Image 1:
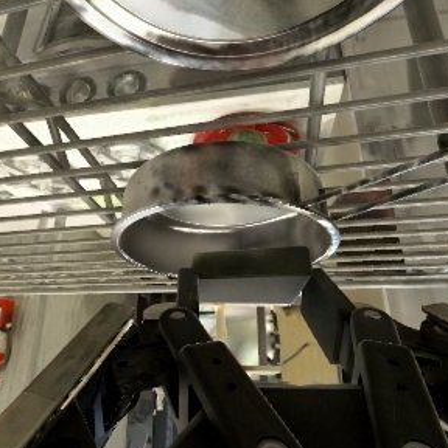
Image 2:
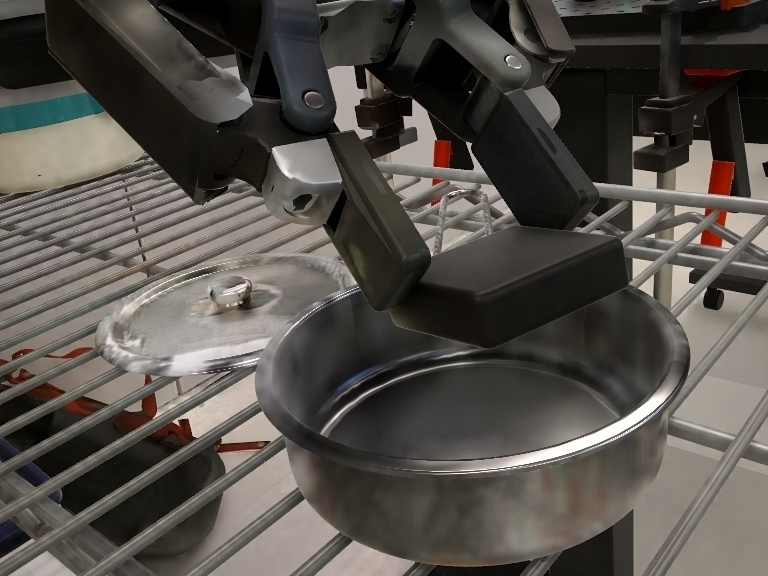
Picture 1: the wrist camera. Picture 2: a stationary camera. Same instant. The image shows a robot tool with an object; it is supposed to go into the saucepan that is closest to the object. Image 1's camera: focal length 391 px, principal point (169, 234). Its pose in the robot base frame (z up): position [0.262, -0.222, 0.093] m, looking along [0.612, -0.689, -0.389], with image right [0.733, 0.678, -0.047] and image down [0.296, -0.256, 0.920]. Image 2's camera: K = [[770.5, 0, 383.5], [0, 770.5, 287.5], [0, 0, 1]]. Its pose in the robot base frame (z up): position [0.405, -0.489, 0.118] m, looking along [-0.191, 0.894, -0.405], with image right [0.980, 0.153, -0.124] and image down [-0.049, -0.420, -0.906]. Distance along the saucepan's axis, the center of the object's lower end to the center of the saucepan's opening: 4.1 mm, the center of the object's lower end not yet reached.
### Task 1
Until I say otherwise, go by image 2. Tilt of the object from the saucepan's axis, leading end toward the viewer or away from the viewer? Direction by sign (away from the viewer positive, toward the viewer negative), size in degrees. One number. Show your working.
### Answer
If it were straight, the object would be seen about 64° from end-on
It's seen about 70° from end-on
Its tail end leans 70 - 64 = 6° away from the viewer, so its leading end points toward the viewer
So: -6

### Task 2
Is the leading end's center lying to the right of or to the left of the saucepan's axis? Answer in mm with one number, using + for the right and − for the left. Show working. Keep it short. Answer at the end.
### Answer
Leading end at (511, 309), saucepan at (463, 339)
Gap along the axis ≈ 4.1 mm
Pushed straight in, it lands at (512, 324)
Its miss has a component of 49.4 px to the right
Scale that way ≈ 4.24 px/mm
Offset = 49.4 / 4.24 = 11.7 mm
So: 11.7

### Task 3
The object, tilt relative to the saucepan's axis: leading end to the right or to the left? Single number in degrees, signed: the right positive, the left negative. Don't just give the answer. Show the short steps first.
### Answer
Leading end at (511, 309)
10 mm back along its center line: (507, 269)
If it were straight, that would be at (508, 271)
The difference has a component of 1.6 px to the left
At about 4.33 px/mm, that's 1.6 / 4.33 = 0.4 mm
Its tail end leans asin(0.4 / 10) = 2° that way, so its leading end points to the right
So: 2

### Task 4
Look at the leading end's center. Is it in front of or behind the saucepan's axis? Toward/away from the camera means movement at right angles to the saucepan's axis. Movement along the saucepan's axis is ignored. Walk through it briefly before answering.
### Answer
Image 2: leading end at (511, 309), saucepan at (463, 339)
Image 1: leading end at (248, 262), saucepan at (221, 250)
Let g be the gap along the axis, d the offset away from image 2's camera, and s the offset to the right in image 2
s ≈ 11.7 mm
In image 2 it looks 6.2 mm out along the axis: 0.88 g + 0.47 d - 0.02 s = 6.2
In image 1 it looks 5.3 mm out along the axis: 0.94 g - 0.25 d + 0.25 s = 5.3
Solving: g = 4.1 mm, d = 6.0 mm
So: Behind
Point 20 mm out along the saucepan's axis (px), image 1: (221, 294)
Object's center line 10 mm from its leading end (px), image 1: (250, 283)
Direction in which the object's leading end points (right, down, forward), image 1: [0.01, -0.87, 0.48]
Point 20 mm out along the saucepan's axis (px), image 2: (456, 261)
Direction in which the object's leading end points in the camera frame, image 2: [0.15, 0.94, 0.30]
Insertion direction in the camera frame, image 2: [0.12, 0.91, 0.40]
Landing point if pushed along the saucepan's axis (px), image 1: (248, 254)
